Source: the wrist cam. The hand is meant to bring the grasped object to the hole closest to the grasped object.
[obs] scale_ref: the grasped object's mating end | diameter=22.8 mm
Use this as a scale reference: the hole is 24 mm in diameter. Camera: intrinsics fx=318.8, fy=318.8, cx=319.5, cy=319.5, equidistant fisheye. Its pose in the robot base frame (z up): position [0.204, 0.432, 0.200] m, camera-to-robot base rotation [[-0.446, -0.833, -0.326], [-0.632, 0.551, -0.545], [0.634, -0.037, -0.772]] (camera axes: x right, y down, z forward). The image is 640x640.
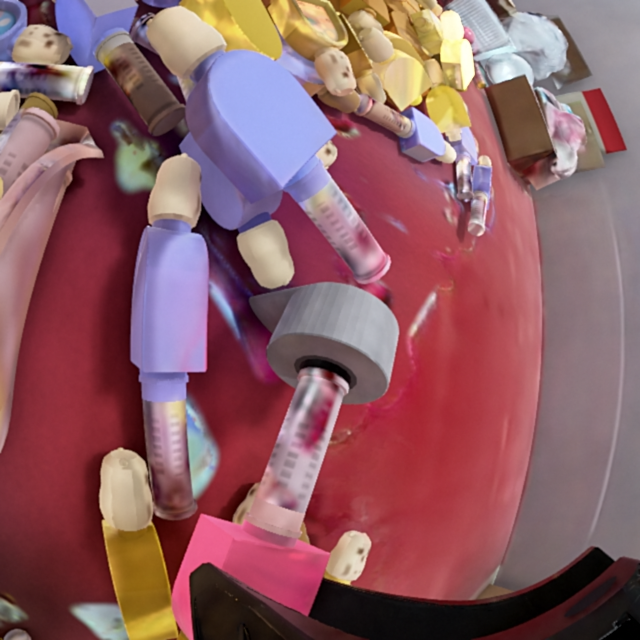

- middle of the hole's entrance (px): [325, 374]
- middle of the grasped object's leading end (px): [324, 378]
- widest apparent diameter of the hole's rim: 54 px
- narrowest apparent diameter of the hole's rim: 25 px
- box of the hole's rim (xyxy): [299, 358, 351, 388]
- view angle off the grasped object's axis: 69°
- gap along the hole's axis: 2.1 mm
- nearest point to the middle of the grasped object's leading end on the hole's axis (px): [323, 378]
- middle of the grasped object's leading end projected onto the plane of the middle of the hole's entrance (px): [325, 374]

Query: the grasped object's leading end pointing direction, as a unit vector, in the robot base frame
[0.37, -0.91, -0.17]

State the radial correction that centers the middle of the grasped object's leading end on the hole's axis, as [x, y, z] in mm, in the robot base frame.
[0.4, 0.1, 0.0]

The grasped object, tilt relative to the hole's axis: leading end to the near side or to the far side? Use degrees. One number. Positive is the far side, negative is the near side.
-7

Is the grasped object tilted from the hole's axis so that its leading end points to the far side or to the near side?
near side
